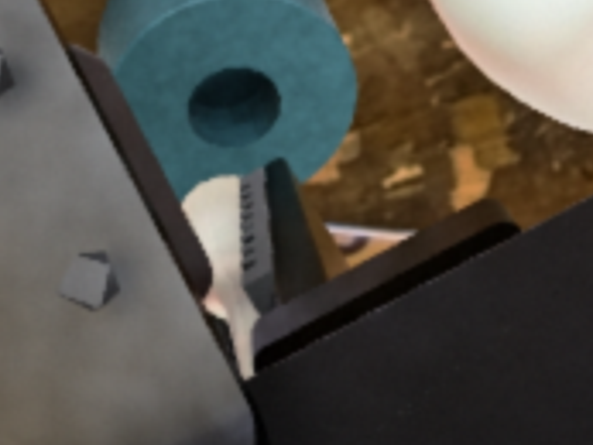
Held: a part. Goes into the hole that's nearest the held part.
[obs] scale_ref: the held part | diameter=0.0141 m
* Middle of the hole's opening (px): (234, 108)
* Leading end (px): (225, 214)
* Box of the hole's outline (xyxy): [187, 67, 281, 147]
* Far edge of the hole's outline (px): (244, 146)
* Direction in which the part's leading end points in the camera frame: [-0.17, -0.56, 0.81]
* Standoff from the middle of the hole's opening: 29 mm
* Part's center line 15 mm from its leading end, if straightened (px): (241, 277)
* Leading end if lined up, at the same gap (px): (263, 207)

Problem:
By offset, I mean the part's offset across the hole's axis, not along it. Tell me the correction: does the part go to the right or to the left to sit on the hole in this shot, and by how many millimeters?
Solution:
To the right, 6 millimeters

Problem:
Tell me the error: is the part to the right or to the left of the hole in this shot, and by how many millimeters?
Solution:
To the left, 6 millimeters

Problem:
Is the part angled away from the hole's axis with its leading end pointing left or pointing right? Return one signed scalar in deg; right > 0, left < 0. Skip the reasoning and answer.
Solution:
0

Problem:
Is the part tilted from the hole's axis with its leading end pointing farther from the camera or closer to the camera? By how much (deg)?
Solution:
1° farther
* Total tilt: 1°
